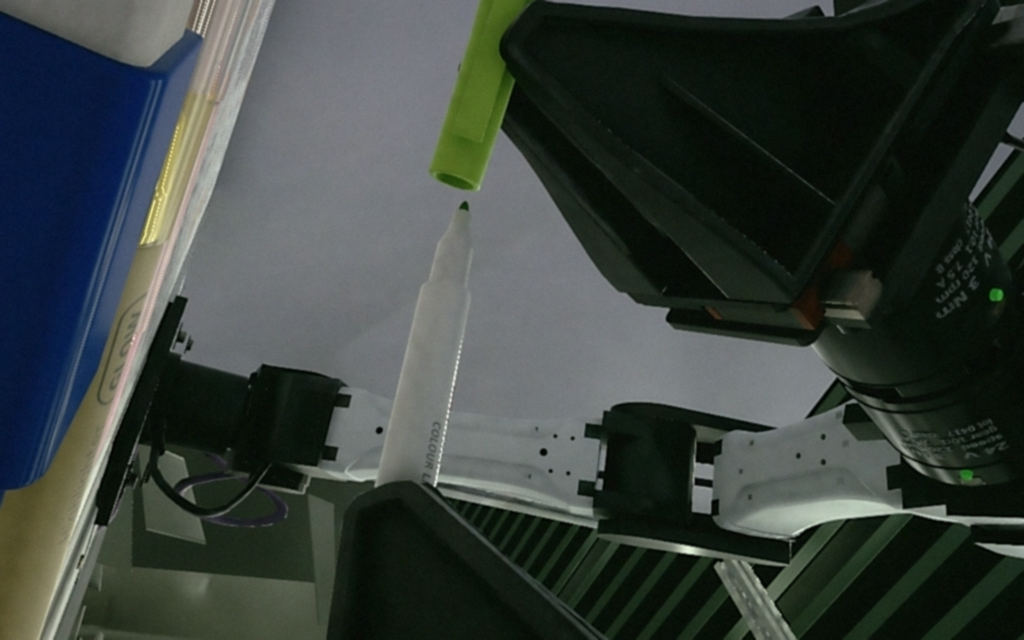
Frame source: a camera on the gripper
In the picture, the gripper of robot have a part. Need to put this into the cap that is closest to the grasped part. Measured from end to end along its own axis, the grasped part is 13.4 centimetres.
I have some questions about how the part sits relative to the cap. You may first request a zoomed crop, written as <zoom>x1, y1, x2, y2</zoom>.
<zoom>360, 100, 550, 290</zoom>
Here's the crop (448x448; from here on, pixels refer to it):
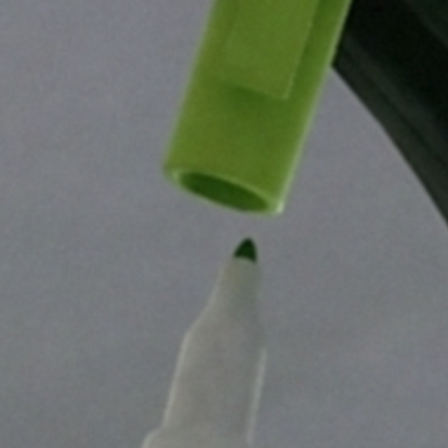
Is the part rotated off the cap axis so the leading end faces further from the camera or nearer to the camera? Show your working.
If it were straight, the part would be seen about 78° from end-on
It's seen about 52° from end-on
Its tail end leans 78 - 52 = 26° nearer to the camera, so its leading end points further from the camera
Answer: further
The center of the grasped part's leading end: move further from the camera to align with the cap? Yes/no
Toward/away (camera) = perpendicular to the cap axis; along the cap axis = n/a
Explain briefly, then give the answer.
Leading end at (249,238), cap at (221,190)
Gap along the axis ≈ 1.9 mm
Pushed straight in, it lands at (255,219)
Its miss has a component of 16.5 px further from the camera
Scale that way ≈ 2.51 px/mm
Offset = 16.5 / 2.51 = 6.6 mm
Answer: no
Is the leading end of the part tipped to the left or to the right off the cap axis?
left
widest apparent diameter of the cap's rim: 97 px
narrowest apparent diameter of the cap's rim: 22 px
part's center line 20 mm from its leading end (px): (210,420)
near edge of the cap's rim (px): (224,179)
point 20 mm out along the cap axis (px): (152,407)
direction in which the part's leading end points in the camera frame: [0.13, -0.86, 0.49]
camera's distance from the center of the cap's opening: 14.8 cm
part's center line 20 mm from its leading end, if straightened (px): (183,445)
